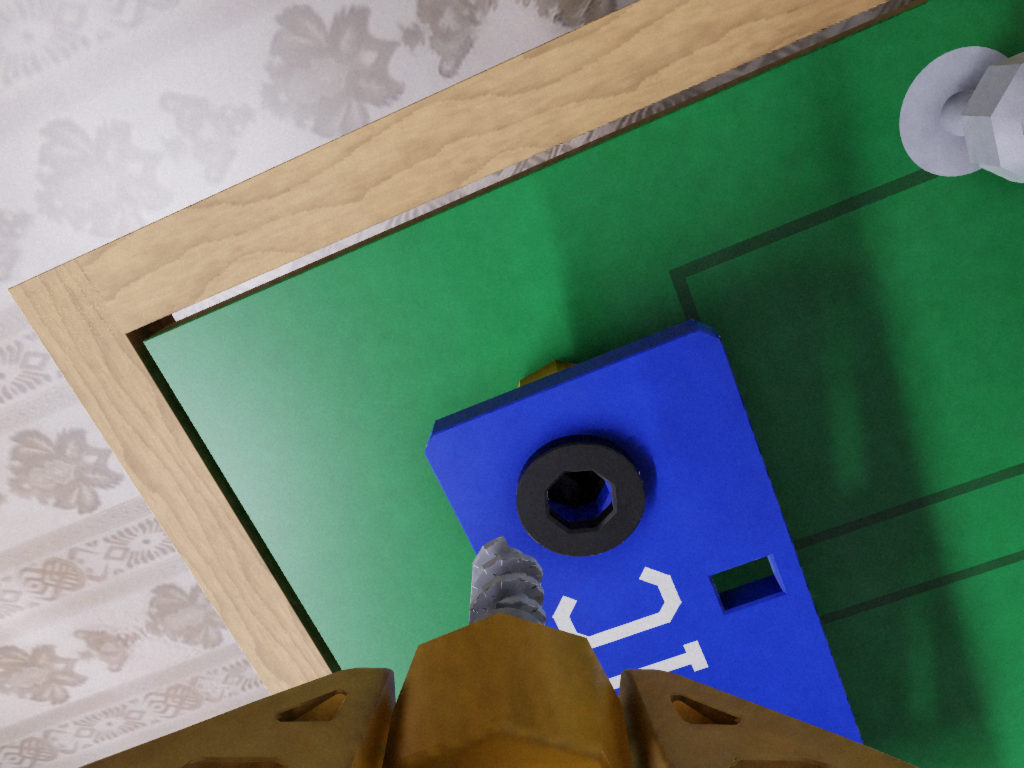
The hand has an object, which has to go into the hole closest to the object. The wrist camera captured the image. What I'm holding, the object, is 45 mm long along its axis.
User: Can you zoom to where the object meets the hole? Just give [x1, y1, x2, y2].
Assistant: [230, 238, 760, 768]
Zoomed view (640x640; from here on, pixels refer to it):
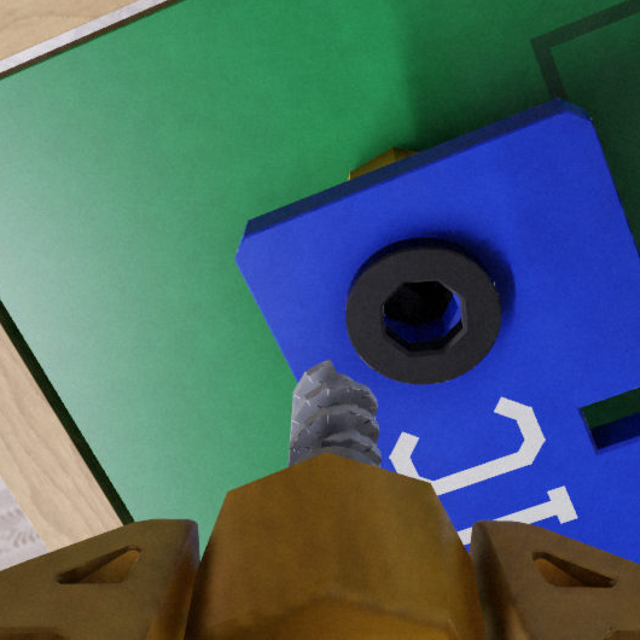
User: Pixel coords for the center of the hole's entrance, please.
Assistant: [423, 318]
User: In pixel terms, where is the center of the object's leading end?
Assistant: [334, 392]
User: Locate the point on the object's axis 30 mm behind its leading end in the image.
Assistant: [334, 576]
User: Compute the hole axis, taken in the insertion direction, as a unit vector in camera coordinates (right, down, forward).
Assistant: [0.01, -0.34, 0.94]
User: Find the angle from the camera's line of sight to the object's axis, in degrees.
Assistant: 34°
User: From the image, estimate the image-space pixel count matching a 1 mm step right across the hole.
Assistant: 6.5
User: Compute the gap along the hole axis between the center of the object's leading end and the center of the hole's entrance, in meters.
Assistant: 0.029 m
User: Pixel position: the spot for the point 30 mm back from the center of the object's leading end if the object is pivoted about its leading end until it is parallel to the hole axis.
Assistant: [328, 574]
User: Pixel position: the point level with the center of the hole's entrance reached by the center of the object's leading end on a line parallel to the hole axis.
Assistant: [337, 284]
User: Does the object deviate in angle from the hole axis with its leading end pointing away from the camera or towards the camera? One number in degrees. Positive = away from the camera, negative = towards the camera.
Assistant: -1
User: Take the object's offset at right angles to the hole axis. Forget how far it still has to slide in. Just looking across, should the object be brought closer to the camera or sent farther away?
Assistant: farther away
